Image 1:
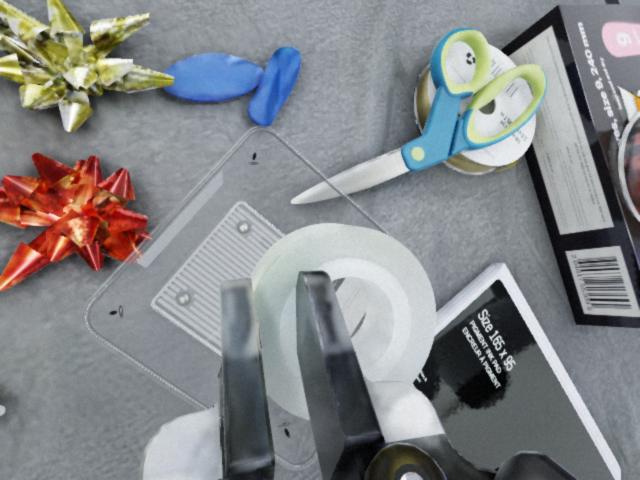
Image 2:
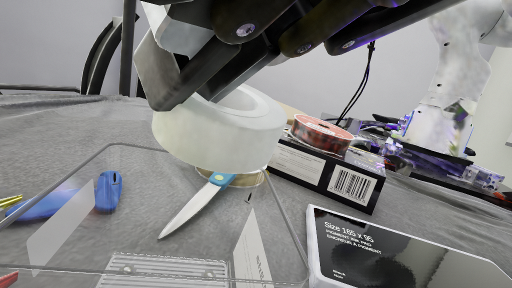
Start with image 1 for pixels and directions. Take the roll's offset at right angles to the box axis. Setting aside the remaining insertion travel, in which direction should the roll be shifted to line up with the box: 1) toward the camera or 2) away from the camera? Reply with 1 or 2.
1

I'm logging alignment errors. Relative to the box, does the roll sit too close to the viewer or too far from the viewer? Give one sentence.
It sits too far from the viewer.

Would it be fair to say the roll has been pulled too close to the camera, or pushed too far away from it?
pushed

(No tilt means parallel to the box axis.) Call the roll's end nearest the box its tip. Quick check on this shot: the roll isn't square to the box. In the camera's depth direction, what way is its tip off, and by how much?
Away from the camera, 4°

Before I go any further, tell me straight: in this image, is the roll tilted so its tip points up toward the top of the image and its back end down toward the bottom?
Yes

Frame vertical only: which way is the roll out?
Toward the bottom

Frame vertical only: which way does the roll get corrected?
Toward the top

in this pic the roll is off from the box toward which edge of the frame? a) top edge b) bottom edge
b
